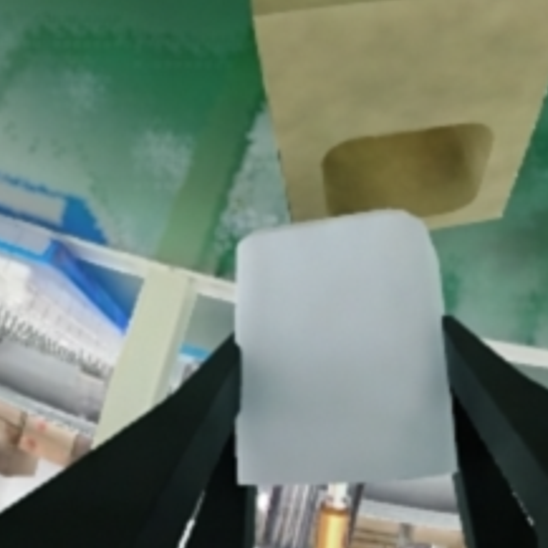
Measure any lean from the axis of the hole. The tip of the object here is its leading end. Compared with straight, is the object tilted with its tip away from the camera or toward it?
It's tilted with its tip toward the camera.

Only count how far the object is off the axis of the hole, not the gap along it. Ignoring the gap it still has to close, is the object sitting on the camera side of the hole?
Yes

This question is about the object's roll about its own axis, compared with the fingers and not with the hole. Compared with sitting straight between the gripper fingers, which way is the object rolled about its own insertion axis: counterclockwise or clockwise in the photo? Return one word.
counterclockwise

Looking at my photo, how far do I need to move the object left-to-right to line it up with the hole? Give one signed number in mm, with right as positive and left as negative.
+17 mm

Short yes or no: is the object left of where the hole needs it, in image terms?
Yes

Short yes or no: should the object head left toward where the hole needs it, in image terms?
No

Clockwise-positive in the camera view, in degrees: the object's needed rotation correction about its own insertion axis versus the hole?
15°

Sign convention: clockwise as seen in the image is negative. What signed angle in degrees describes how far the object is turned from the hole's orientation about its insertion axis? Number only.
15

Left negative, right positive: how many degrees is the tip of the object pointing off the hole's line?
8°

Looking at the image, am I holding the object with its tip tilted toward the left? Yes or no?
No

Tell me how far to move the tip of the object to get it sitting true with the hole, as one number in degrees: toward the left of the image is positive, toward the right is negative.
8°
